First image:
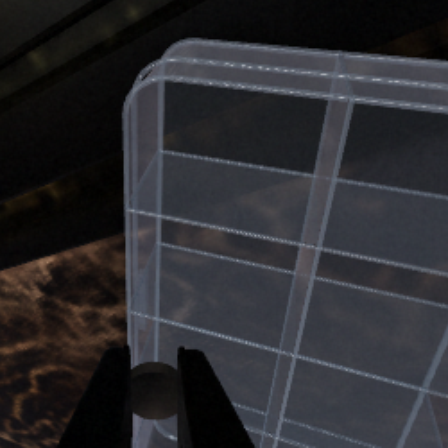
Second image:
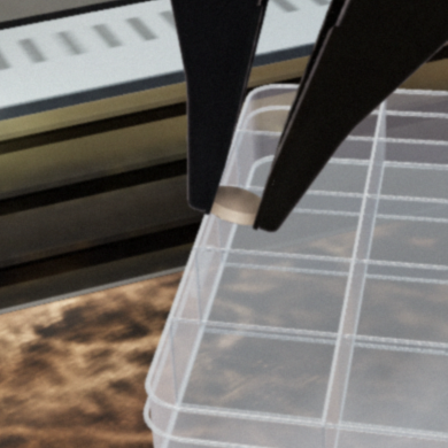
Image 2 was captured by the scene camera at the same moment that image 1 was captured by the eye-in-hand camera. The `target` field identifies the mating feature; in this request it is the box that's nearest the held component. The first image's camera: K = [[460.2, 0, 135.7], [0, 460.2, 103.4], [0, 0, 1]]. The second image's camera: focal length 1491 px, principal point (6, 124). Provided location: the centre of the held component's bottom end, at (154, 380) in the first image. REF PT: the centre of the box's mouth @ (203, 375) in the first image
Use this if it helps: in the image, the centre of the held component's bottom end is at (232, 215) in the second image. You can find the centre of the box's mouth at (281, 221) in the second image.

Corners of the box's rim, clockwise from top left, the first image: (130, 313), (292, 356), (275, 436), (131, 390)
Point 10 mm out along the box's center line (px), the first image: (193, 427)
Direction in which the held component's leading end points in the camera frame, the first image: [0.05, -0.29, 0.96]
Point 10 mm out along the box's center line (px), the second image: (281, 178)
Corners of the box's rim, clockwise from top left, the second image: (218, 187), (363, 196), (351, 258), (197, 246)
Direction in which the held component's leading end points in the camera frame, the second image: [-0.20, 0.91, 0.37]
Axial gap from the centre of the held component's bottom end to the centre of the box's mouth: 2.2 mm
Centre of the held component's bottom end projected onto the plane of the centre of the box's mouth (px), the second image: (233, 224)
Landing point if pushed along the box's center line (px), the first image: (157, 370)
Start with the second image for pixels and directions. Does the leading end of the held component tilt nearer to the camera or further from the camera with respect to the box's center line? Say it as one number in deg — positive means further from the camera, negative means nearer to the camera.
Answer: -6.9
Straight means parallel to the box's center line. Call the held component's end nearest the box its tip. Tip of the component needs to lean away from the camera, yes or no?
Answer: Yes
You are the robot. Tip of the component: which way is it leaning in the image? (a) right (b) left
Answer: b
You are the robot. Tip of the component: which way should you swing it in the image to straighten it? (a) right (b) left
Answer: a
